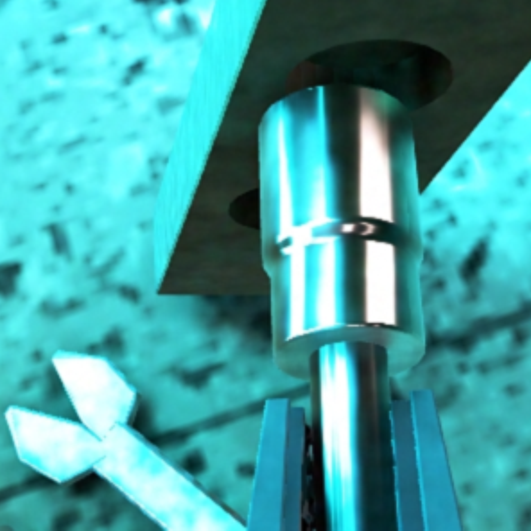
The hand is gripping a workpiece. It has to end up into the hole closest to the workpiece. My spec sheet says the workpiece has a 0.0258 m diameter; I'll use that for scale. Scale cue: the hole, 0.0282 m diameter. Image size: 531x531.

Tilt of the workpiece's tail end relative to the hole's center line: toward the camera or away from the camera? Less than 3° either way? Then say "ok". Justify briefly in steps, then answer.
If it were straight, the workpiece would be seen about 64° from end-on
It's seen about 57° from end-on
Its tail end leans 64 - 57 = 7° toward the camera, so its leading end points away from the camera
Answer: Toward
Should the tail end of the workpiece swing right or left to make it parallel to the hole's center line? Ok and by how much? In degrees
Right, 1°
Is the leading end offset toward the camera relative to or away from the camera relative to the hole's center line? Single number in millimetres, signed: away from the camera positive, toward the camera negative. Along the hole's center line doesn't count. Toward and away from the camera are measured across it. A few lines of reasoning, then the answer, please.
Leading end at (335, 126), hole at (369, 82)
Gap along the axis ≈ 4.3 mm
Pushed straight in, it lands at (333, 104)
Its miss has a component of 18.0 px away from the camera
Scale that way ≈ 2.71 px/mm
Offset = 18.0 / 2.71 = 6.6 mm
Answer: +6.6
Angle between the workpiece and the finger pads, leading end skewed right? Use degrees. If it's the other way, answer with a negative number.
-1
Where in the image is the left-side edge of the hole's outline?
(284, 90)
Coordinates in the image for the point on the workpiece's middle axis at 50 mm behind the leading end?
(352, 406)
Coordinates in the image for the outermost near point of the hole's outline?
(367, 39)
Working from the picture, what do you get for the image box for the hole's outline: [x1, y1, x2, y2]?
[284, 39, 454, 120]
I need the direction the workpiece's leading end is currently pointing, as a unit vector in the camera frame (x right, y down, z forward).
[-0.07, -0.87, 0.49]
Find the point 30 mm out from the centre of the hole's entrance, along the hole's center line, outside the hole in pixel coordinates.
(386, 252)
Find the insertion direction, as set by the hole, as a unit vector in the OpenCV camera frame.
[-0.09, -0.93, 0.37]
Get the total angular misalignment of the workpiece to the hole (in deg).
8°
